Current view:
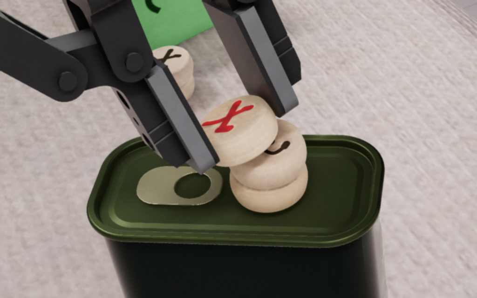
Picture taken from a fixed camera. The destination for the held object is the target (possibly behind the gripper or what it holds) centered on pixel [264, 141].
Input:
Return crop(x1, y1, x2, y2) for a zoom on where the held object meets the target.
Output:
crop(160, 50, 360, 250)
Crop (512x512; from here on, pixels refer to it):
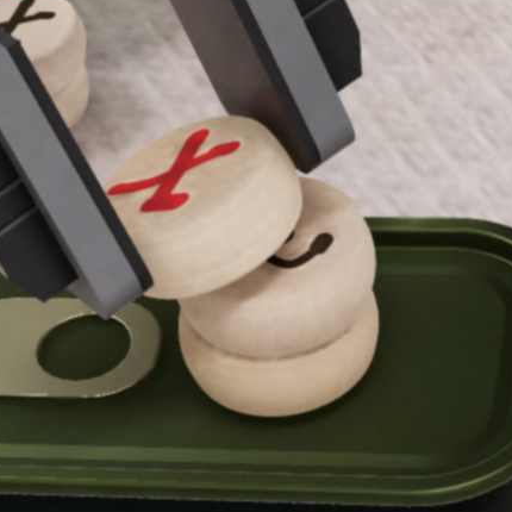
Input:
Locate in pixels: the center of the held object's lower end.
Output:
[215, 238]
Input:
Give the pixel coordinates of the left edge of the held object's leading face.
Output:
[125, 278]
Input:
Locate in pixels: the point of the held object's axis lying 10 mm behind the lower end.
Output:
[180, 174]
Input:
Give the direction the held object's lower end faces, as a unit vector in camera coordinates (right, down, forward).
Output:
[0.42, 0.76, 0.50]
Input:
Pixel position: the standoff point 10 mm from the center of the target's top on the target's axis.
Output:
[255, 171]
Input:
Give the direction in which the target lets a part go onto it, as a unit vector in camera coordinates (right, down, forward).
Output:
[0.15, 0.73, 0.66]
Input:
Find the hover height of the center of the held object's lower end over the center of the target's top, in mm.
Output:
3.4
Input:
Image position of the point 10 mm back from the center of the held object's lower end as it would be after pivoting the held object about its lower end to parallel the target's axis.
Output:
[202, 175]
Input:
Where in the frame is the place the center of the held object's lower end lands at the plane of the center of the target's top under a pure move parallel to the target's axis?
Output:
[219, 259]
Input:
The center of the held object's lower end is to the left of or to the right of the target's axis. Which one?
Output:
left
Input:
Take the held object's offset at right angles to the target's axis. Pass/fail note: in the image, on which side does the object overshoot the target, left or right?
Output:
Left
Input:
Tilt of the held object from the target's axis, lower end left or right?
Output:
right
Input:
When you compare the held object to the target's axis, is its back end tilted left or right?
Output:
left
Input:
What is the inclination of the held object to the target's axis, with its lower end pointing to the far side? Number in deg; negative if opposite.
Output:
-10
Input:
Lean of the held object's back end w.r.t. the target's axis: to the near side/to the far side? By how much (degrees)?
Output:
10° to the far side
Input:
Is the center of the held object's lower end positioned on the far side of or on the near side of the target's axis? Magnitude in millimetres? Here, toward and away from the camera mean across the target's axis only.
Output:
2.9 mm to the near side
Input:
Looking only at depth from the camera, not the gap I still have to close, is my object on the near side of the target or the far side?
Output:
It's on the near side.
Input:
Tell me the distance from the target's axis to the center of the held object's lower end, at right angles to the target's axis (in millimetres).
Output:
6.9
